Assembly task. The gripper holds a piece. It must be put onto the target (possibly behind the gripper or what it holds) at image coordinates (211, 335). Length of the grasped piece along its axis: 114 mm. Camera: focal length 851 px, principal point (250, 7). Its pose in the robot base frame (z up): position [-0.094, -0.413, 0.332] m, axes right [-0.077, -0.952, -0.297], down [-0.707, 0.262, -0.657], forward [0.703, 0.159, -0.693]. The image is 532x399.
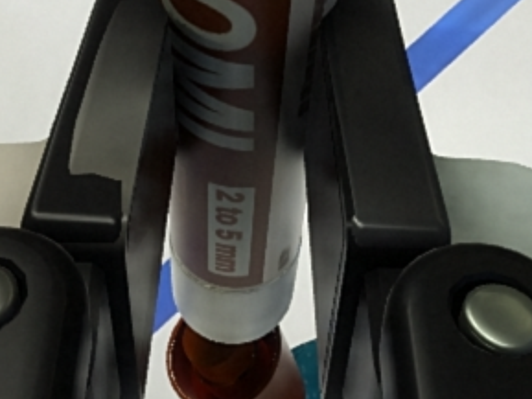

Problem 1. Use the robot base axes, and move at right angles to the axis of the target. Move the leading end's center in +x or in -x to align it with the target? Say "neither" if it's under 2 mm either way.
-x
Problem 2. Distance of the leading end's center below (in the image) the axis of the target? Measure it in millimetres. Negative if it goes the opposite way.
-5.0
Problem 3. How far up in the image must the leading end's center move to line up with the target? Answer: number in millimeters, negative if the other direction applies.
-5.0
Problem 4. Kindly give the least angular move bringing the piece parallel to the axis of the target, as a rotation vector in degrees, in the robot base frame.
[-19, 2, 0]
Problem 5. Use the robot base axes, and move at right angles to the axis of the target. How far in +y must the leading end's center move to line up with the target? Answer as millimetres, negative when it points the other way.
5.4
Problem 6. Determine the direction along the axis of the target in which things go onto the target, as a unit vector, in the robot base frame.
[0.00, 0.00, -1.00]
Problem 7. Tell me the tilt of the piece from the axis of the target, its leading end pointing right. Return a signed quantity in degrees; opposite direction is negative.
-19
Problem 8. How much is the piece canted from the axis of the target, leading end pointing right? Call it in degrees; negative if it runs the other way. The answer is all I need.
-19
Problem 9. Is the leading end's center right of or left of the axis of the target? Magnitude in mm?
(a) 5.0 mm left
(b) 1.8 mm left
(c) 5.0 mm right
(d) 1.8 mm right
c
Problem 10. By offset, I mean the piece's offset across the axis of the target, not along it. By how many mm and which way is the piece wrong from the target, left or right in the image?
5.0 mm right
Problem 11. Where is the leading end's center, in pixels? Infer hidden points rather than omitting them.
(233, 284)
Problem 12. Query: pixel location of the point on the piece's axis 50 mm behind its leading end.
(243, 71)
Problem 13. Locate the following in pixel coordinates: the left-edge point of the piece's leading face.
(172, 283)
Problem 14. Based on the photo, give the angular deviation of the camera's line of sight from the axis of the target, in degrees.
30°
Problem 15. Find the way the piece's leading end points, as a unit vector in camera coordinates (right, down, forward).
[-0.04, 0.68, 0.73]
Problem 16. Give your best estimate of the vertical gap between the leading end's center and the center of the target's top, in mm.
5.1 mm
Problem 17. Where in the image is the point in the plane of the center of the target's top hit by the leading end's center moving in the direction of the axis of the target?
(243, 298)
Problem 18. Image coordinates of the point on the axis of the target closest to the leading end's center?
(200, 321)
